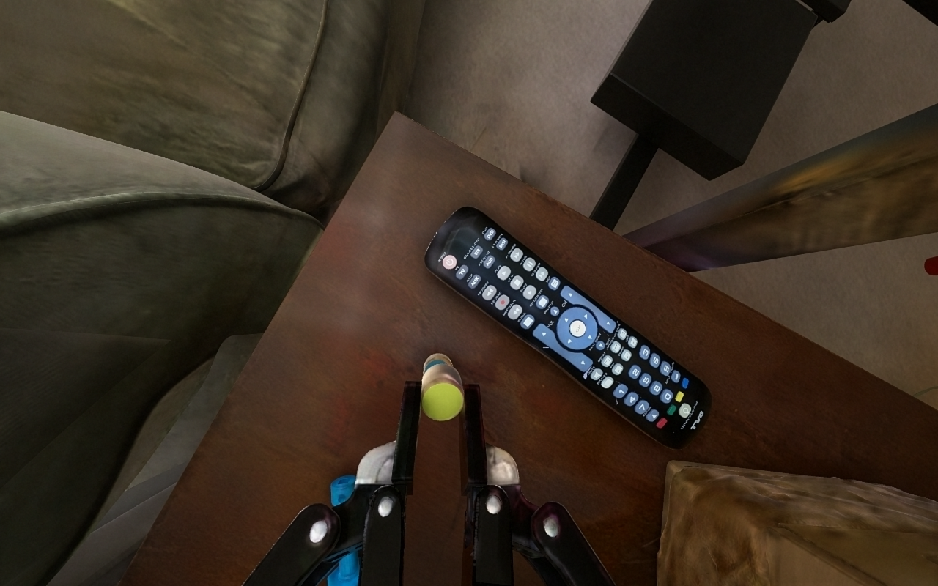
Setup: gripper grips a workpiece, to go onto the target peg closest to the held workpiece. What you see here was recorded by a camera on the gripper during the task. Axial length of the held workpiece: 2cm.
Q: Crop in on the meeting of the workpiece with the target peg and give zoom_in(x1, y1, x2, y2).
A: zoom_in(390, 330, 490, 430)
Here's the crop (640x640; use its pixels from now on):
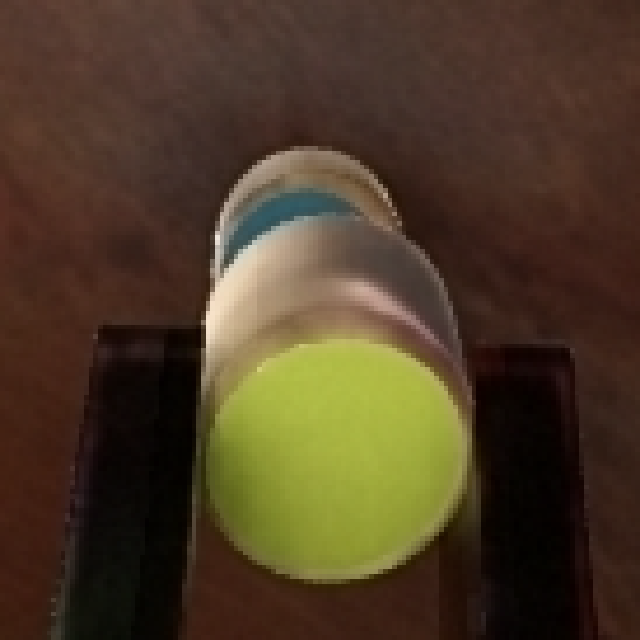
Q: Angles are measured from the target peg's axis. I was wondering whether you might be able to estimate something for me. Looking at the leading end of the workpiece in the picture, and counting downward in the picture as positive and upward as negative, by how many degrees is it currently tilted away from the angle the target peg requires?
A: -11°
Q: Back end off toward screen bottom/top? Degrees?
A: Toward screen bottom, 11°
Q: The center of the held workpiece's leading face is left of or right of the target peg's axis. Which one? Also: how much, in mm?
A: 0 mm
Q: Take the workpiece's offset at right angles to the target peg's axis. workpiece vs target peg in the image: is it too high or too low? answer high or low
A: high
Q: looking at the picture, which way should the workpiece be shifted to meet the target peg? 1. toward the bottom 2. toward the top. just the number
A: 1
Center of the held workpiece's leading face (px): [329, 331]
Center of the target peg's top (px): [313, 272]
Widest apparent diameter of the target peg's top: 205 px
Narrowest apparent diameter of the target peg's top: 196 px
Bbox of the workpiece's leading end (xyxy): [204, 210, 452, 450]
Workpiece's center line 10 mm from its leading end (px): [333, 389]
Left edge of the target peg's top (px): [212, 274]
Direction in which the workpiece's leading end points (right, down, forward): [-0.12, -0.11, 0.99]
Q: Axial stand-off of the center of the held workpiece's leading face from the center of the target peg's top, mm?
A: Can't tell exactly when looking along the axis: roughly 19 to 38 mm. A look from the side would help.
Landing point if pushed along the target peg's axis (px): [314, 252]
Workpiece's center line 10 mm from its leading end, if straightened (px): [334, 362]
